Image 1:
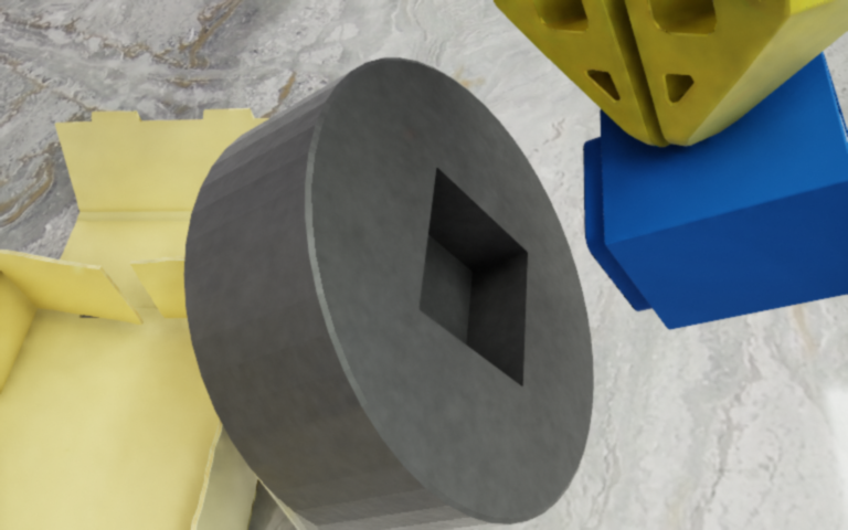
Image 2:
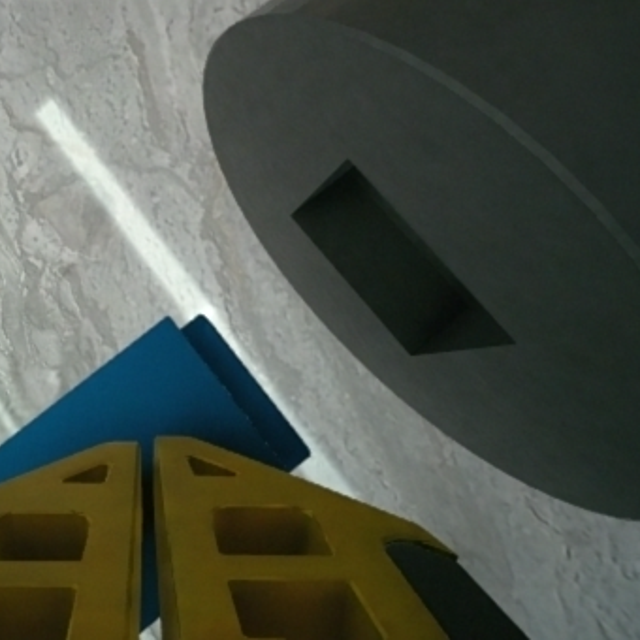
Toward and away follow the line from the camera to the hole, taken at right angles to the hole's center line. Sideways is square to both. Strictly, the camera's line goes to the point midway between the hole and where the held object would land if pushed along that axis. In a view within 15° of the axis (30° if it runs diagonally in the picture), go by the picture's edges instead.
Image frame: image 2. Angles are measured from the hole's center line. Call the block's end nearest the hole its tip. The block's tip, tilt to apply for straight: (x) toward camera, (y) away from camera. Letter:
y
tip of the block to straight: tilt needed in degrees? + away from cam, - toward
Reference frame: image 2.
+5.5°
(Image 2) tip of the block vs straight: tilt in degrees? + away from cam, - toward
-5.5°
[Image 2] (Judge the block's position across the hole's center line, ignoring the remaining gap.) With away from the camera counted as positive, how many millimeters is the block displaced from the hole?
-1.5 mm
